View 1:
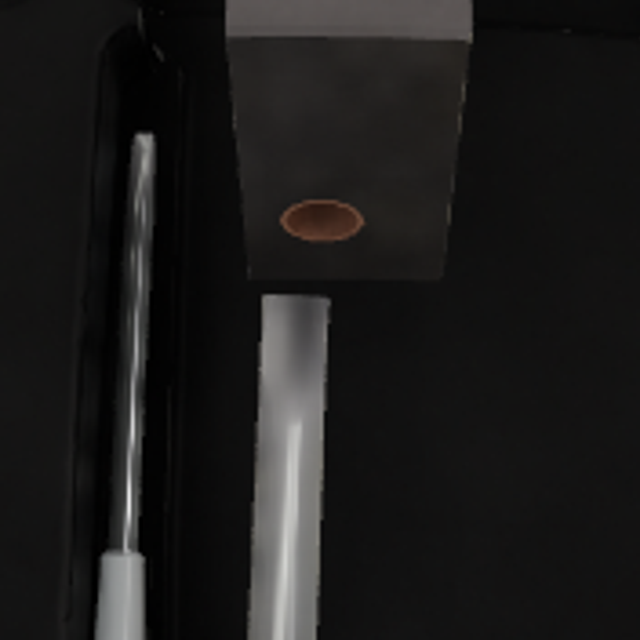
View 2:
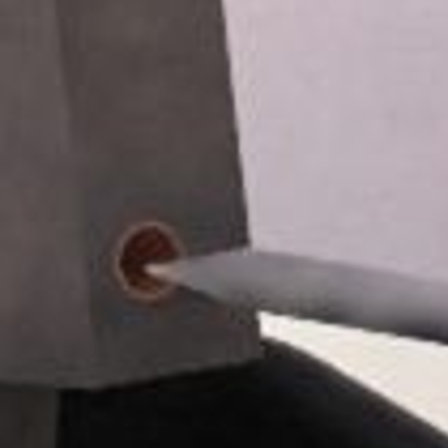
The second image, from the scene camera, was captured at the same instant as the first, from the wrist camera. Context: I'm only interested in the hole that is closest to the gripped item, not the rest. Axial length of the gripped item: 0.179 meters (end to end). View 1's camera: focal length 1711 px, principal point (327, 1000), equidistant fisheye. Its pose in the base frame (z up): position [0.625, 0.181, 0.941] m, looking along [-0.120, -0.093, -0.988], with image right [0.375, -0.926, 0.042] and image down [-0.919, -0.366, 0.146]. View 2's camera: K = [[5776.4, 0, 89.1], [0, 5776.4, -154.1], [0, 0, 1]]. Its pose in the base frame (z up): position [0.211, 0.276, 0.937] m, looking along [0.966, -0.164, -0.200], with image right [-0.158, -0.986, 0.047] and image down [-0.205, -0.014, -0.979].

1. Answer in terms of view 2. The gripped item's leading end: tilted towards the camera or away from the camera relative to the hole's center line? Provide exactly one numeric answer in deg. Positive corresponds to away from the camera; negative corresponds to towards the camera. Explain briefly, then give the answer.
If it were straight, the gripped item would be seen about 30° from end-on
It's seen about 30° from end-on
Its rear end leans 30 - 30 = 0°
Answer: 0
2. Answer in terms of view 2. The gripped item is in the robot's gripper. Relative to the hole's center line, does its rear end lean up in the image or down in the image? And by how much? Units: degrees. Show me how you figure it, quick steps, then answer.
Leading end at (173, 266)
30 mm back along its center line: (366, 298)
If it were straight, that would be at (370, 276)
The difference has a component of 22.0 px down in the image
At about 13.0 px/mm, that's 22.0 / 13.0 = 1.7 mm
Its rear end leans asin(1.7 / 30) = 3° that way, so its leading end points up in the image
Answer: Down, 3°
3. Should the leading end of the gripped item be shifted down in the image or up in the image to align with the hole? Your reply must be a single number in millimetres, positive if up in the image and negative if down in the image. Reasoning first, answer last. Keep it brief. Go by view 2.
Leading end at (173, 266), hole at (149, 260)
Gap along the axis ≈ 7.2 mm
Pushed straight in, it lands at (129, 264)
Its miss has a component of 4.7 px down in the image
Scale that way ≈ 12.1 px/mm
Offset = 4.7 / 12.1 = 0.4 mm
Answer: 0.4
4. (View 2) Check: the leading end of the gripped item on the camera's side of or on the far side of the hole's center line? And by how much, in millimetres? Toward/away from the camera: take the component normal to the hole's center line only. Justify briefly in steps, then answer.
View 2: leading end at (173, 266), hole at (149, 260)
View 1: leading end at (295, 298), hole at (322, 221)
Let g be the gap along the axis, d the offset away from view 2's camera, and s the offset downward in view 2
s ≈ 0.4 mm
In view 2 it looks 2.0 mm out along the axis: 0.5 g + 0.86 d = 2.0
In view 1 it looks 6.2 mm out along the axis: 0.86 g + 0.09 d + 0.51 s = 6.2
Solving: g = 7.2 mm, d = -1.8 mm
Answer: Camera's side, 1.8 mm
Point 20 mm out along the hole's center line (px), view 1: (318, 446)
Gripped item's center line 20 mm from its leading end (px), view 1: (286, 538)
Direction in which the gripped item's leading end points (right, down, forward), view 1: [0.03, -1.00, 0.04]
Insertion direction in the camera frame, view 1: [0.01, -1.00, 0.09]
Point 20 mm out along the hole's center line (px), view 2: (275, 266)
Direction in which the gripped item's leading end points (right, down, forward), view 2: [-0.48, -0.02, 0.88]
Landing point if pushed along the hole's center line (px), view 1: (297, 221)
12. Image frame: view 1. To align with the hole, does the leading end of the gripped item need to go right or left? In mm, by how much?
Right, 1.9 mm
